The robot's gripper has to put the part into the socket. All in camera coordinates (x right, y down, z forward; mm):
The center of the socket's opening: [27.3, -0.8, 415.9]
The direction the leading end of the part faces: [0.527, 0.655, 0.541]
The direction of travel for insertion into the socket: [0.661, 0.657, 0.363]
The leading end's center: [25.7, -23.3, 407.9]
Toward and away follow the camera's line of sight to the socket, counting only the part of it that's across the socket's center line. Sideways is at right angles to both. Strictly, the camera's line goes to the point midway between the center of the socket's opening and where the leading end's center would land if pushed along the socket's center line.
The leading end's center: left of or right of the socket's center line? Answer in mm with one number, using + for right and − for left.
14.9

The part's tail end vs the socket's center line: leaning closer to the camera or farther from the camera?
Closer

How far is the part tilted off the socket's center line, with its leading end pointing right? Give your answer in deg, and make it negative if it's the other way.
-6
